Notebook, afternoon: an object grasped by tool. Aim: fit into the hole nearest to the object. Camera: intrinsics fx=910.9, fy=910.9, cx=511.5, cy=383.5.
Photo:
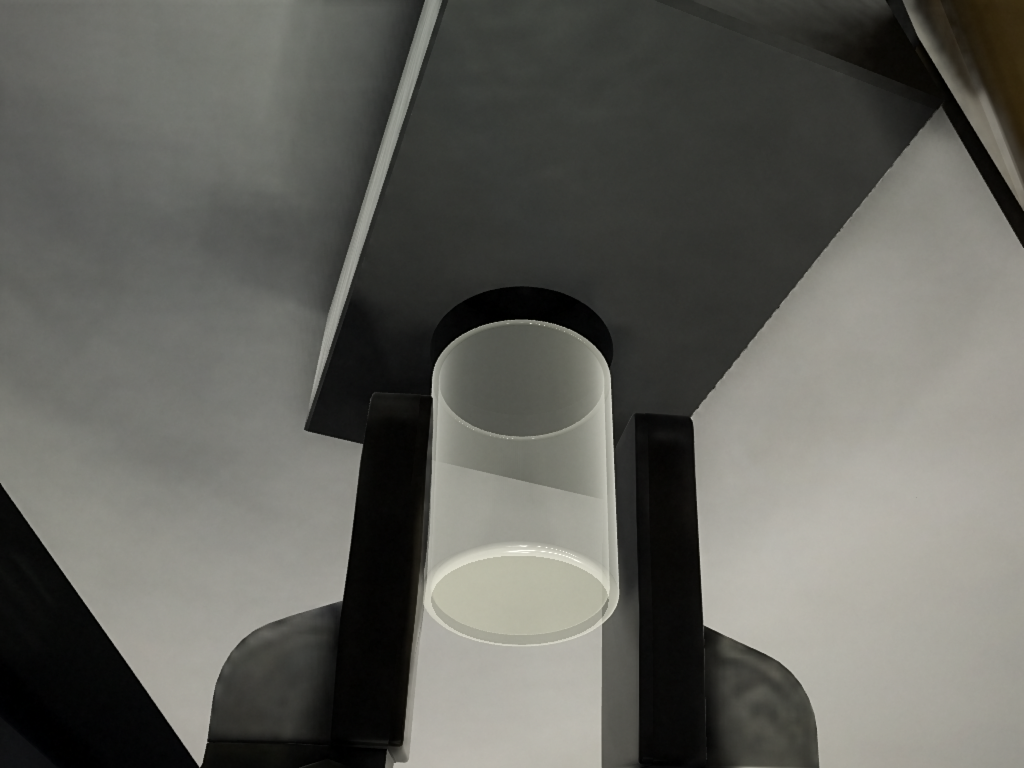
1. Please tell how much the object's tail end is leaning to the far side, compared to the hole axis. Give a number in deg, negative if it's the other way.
0
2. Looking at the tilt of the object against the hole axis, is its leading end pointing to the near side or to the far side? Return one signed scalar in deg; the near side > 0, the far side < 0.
0
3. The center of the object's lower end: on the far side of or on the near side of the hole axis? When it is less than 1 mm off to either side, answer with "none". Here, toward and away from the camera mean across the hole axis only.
Far side
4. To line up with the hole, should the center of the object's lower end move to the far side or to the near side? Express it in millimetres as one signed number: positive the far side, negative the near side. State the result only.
-2
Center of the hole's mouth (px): (521, 355)
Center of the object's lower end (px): (521, 383)
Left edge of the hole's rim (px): (430, 355)
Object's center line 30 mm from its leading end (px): (520, 578)
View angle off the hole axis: 46°
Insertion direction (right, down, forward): [0.01, -0.74, 0.68]
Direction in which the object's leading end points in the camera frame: [0.01, -0.73, 0.68]
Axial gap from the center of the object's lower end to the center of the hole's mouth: 3 mm
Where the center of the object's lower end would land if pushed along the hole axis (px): (521, 367)
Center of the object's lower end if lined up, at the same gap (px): (521, 371)
